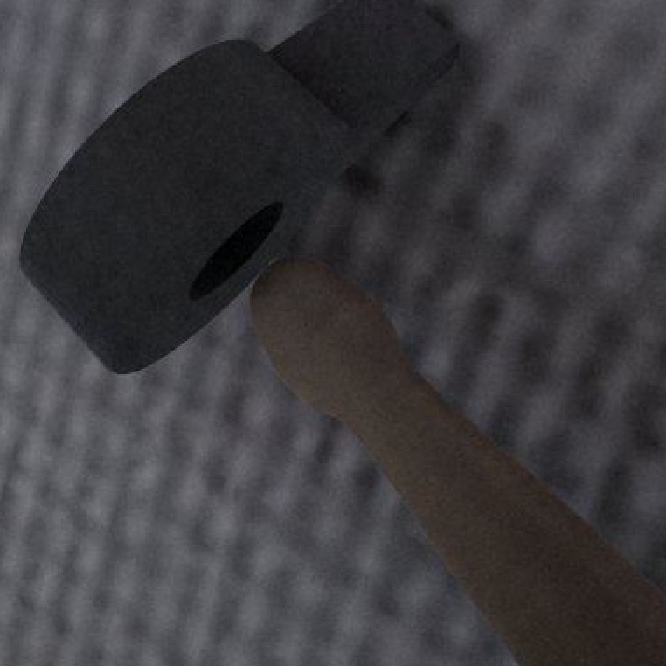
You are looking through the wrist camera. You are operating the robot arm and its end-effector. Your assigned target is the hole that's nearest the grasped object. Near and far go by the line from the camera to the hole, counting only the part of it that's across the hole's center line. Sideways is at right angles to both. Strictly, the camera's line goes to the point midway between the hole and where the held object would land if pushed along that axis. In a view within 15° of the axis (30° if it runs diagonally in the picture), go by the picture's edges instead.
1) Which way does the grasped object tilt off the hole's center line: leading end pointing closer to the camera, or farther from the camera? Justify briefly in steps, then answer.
If it were straight, the grasped object would be seen about 79° from end-on
It's seen about 76° from end-on
Its rear end leans 79 - 76 = 3° closer to the camera, so its leading end points farther from the camera
Answer: Farther
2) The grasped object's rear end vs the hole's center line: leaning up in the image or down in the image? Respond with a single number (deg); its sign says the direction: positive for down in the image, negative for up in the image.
3
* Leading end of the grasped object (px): (266, 270)
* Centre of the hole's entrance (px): (237, 251)
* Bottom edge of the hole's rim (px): (190, 300)
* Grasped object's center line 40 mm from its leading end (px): (531, 565)
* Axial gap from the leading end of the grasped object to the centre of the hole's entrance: 4.1 mm
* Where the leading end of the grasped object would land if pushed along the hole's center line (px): (242, 245)
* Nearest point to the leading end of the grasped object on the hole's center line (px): (261, 275)
